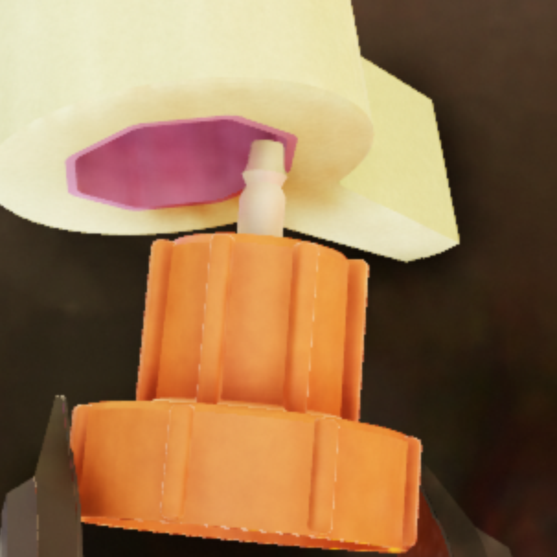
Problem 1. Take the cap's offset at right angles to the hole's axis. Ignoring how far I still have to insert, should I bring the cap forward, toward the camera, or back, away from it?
I should bring it back.
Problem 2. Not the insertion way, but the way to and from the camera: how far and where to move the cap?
12.1 mm farther from the camera
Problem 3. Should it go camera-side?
No.
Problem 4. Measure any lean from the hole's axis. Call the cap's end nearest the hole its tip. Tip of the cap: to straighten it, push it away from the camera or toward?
Away
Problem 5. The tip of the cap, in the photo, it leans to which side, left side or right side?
right
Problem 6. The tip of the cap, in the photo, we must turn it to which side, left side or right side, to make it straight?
left
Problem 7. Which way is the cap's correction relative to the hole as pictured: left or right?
Left
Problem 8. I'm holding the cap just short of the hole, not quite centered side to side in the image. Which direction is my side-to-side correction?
Leftward.
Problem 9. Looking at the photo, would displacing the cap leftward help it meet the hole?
Yes
